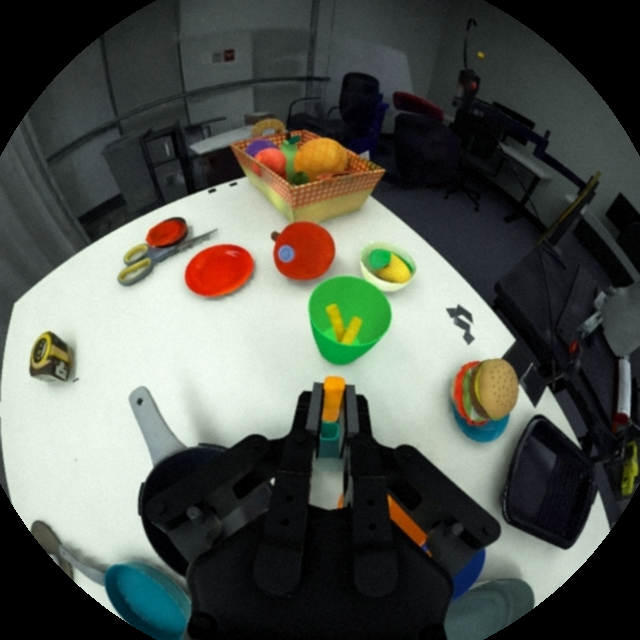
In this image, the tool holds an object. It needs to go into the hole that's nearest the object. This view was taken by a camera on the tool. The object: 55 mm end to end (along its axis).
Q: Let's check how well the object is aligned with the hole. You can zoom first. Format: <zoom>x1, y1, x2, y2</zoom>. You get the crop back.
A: <zoom>270, 360, 370, 460</zoom>
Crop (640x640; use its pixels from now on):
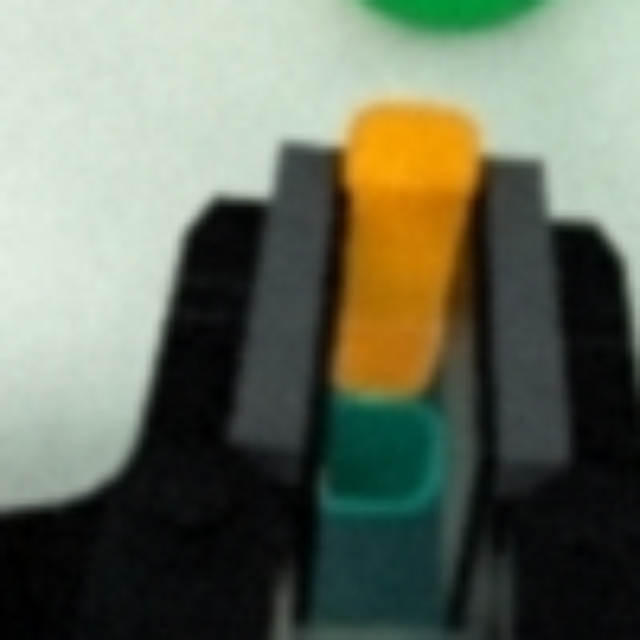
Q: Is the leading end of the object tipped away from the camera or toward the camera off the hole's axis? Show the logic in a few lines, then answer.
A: Leading end at (381, 361)
50 mm back along its center line: (412, 169)
If it were straight, that would be at (375, 94)
The difference has a component of 71.6 px toward the camera
At about 9.3 px/mm, that's 71.6 / 9.3 = 7.7 mm
Its rear end leans asin(7.7 / 50) = 9° that way, so its leading end points away from the camera
Final answer: away
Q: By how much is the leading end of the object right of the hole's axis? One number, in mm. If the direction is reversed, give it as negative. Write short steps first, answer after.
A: Leading end at (381, 361), hole at (366, 452)
Gap along the axis ≈ 19.8 mm
Pushed straight in, it lands at (382, 435)
Its miss has a component of 16.8 px right
Scale that way ≈ 8.23 px/mm
Offset = 16.8 / 8.23 = 2.0 mm
Final answer: +2.0
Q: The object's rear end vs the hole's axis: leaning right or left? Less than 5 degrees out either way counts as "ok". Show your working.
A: Leading end at (381, 361)
50 mm back along its center line: (412, 169)
If it were straight, that would be at (375, 94)
The difference has a component of 34.2 px right
At about 11.64 px/mm, that's 34.2 / 11.64 = 2.9 mm
Its rear end leans asin(2.9 / 50) = 3° that way, so its leading end points left
Final answer: ok
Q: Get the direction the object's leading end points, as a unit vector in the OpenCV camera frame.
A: [-0.02, 0.66, 0.75]
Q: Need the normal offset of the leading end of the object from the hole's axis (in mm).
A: 3.1
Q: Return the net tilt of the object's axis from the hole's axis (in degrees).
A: 9
